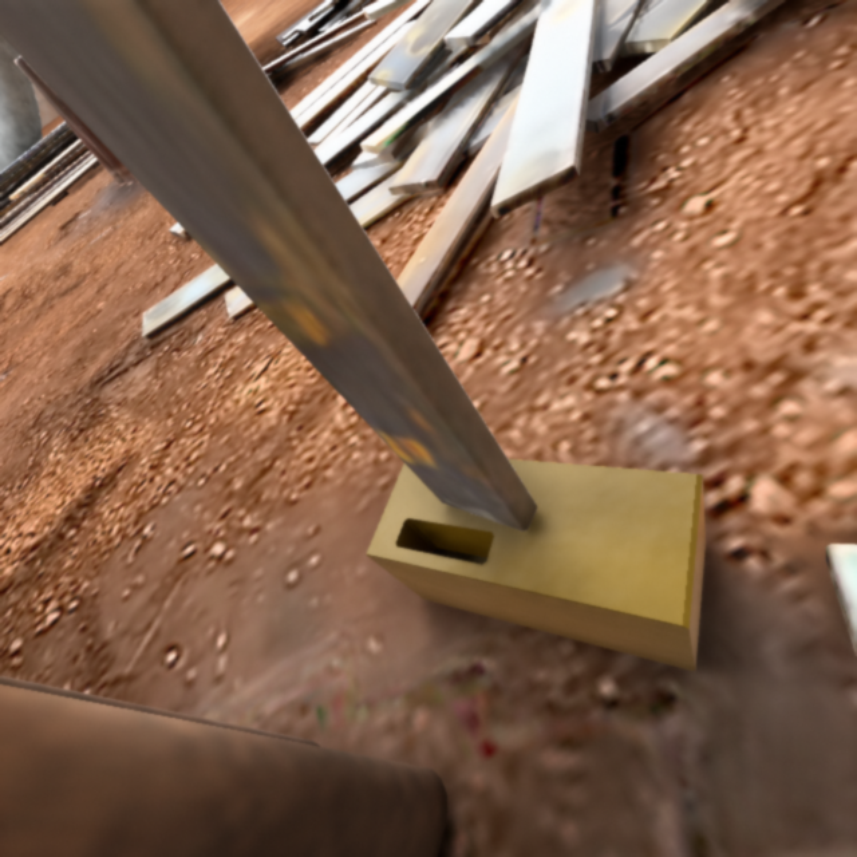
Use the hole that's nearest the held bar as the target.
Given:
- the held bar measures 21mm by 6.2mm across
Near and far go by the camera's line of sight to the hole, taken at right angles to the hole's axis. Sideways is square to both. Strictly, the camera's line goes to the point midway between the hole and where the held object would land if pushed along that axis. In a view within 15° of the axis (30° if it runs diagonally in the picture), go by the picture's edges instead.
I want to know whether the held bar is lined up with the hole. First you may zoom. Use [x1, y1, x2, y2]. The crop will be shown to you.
[240, 150, 770, 680]
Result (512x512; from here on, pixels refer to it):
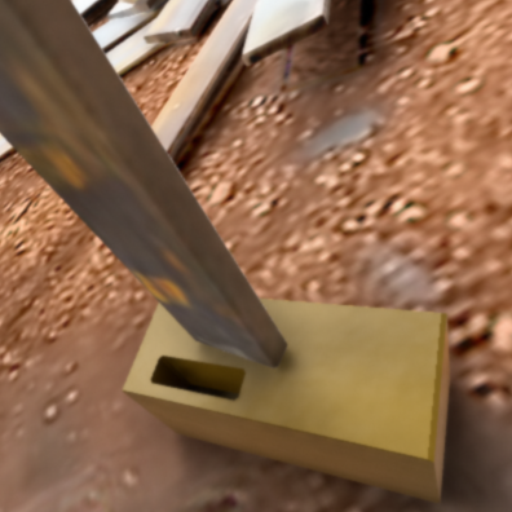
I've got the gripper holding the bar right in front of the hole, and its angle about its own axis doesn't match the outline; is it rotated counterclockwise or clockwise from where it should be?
It's rotated 10° clockwise from where it should be.
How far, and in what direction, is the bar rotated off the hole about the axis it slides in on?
10 degrees clockwise
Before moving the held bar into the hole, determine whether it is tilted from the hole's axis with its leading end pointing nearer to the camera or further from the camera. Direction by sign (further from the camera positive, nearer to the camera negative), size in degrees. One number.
1
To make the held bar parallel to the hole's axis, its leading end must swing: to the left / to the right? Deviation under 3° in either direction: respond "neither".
neither
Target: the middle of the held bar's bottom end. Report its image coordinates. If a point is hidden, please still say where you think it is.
(238, 341)
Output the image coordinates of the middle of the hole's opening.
(196, 376)
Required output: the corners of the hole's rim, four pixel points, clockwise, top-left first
(160, 354), (246, 369), (237, 401), (149, 382)
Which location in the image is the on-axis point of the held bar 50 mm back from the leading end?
(113, 183)
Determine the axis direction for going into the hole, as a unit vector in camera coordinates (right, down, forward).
[0.41, 0.57, 0.71]
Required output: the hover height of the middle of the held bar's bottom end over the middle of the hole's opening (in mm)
1 mm
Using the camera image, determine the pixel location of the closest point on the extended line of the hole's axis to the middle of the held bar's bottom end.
(193, 374)
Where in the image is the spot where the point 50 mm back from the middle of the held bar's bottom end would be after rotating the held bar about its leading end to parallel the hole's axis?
(119, 173)
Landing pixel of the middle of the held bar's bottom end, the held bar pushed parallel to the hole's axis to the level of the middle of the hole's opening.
(240, 343)
